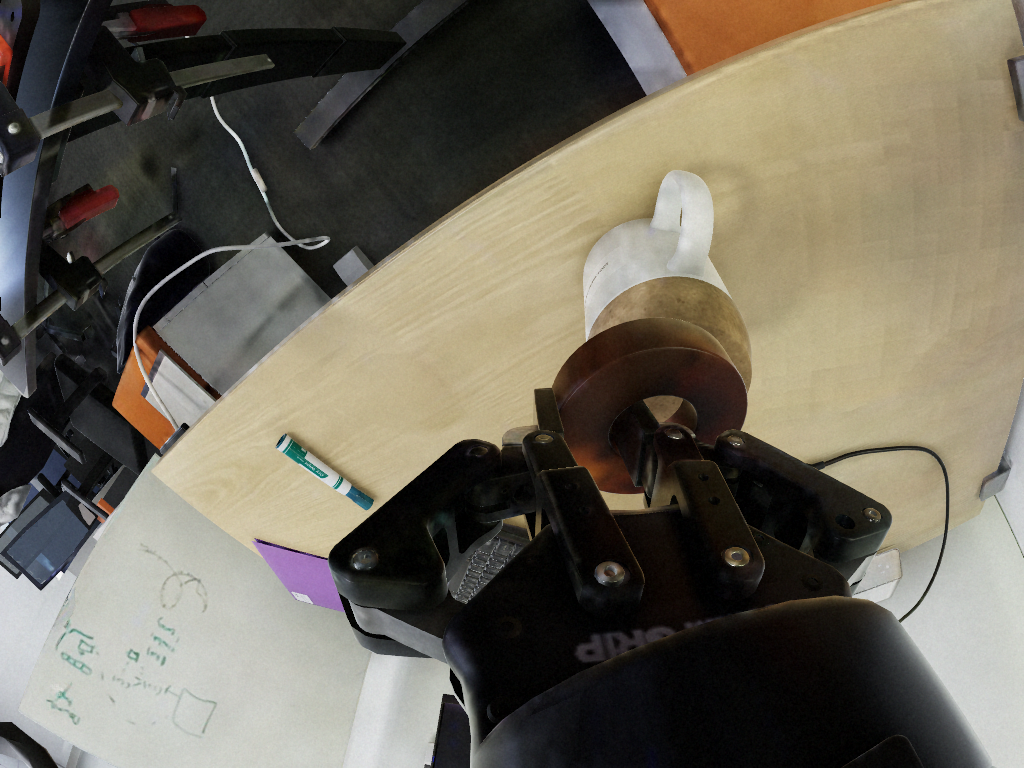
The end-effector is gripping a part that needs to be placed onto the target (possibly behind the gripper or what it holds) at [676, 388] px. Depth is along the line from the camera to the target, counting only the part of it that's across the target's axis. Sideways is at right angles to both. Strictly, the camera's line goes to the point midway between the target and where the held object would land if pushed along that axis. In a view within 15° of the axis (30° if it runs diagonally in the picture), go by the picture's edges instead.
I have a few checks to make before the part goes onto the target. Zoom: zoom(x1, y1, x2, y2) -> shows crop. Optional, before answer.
zoom(430, 170, 830, 570)
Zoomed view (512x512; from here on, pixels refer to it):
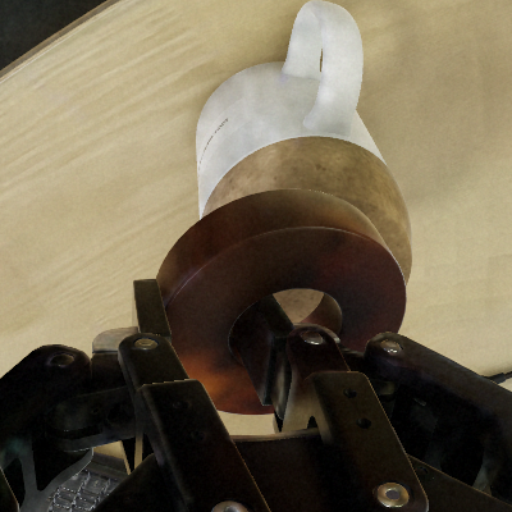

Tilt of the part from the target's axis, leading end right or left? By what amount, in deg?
8° left

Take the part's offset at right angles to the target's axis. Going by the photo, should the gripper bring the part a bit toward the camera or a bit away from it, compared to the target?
A bit away from the camera, 23.7 mm.

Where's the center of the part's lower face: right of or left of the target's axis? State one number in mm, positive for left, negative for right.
15.4

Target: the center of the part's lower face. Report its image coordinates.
[272, 292]

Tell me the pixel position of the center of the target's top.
[315, 279]

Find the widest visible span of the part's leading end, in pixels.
240

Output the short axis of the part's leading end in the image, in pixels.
177

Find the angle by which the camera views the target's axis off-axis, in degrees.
42

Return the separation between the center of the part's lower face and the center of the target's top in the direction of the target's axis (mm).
28.1

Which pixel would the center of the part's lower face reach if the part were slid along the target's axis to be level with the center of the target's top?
[263, 238]

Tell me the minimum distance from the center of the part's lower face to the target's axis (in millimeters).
28.3
